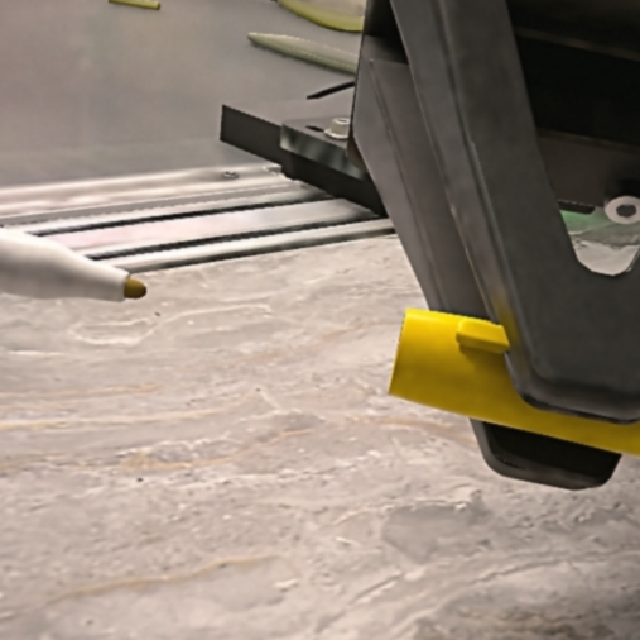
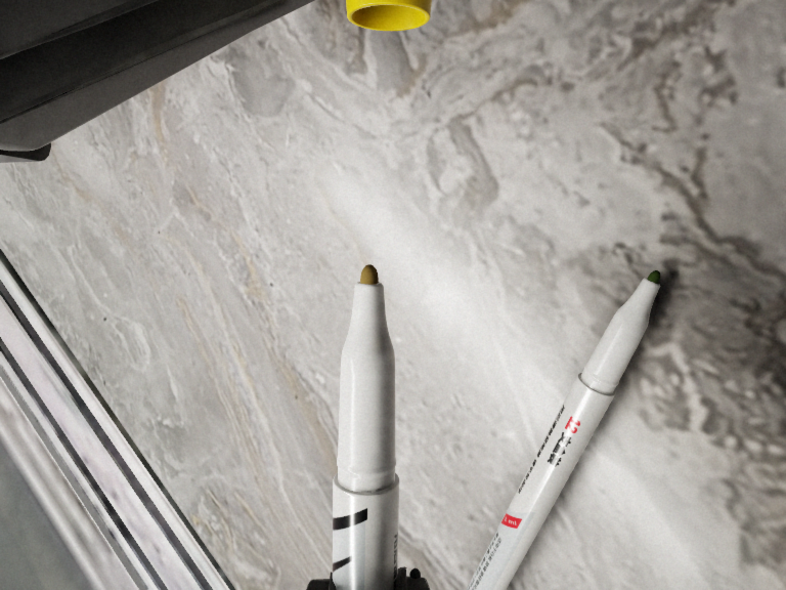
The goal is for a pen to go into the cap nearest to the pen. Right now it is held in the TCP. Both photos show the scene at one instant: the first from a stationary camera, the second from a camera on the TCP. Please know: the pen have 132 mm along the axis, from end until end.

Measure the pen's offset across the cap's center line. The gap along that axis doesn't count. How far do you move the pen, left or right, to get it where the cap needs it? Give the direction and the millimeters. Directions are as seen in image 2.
2.4 mm right
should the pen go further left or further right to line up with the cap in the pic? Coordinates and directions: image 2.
further right
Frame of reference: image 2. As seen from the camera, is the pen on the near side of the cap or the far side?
far
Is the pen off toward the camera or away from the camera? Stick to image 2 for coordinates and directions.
away from the camera
